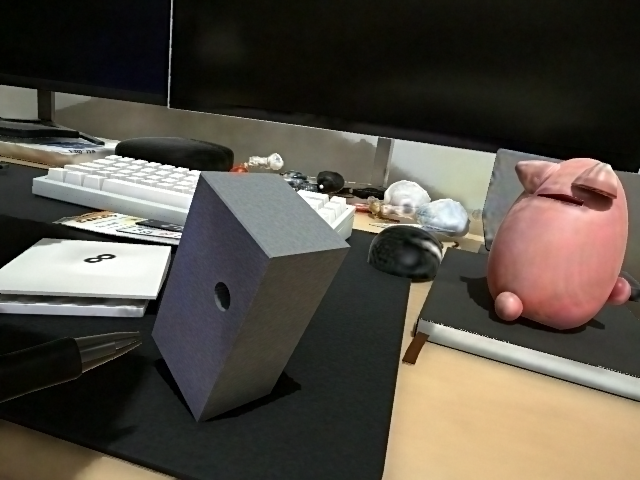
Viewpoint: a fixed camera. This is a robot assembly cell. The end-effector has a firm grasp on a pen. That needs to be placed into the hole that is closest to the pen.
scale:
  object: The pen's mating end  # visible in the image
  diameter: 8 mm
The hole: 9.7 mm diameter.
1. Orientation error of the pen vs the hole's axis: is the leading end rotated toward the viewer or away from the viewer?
toward
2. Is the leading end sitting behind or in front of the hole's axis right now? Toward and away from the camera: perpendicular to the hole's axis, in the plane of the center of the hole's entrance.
behind
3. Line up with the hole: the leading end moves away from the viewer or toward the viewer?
toward
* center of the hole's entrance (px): (222, 296)
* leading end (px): (139, 337)
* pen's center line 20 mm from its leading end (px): (63, 359)
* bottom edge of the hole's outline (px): (224, 311)
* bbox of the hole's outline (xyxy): [214, 281, 230, 311]
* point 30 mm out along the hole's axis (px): (128, 315)
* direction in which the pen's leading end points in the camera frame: [0.73, -0.14, 0.67]
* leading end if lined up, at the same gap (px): (145, 311)
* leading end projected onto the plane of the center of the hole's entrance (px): (214, 320)
